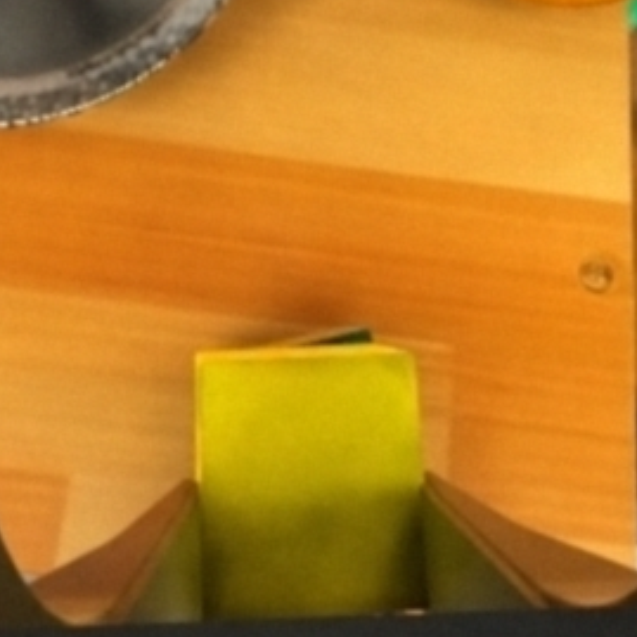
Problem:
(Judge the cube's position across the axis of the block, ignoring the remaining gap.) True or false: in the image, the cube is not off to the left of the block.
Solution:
False

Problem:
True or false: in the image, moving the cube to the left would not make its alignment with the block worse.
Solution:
False

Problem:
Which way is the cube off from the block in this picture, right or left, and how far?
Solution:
Left, 3 mm

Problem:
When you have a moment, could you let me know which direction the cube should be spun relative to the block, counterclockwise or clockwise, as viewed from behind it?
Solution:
Counterclockwise

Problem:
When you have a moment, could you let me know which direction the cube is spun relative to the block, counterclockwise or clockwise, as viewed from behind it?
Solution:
Clockwise

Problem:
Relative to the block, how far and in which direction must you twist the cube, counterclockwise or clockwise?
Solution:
Twist it 9° counterclockwise.
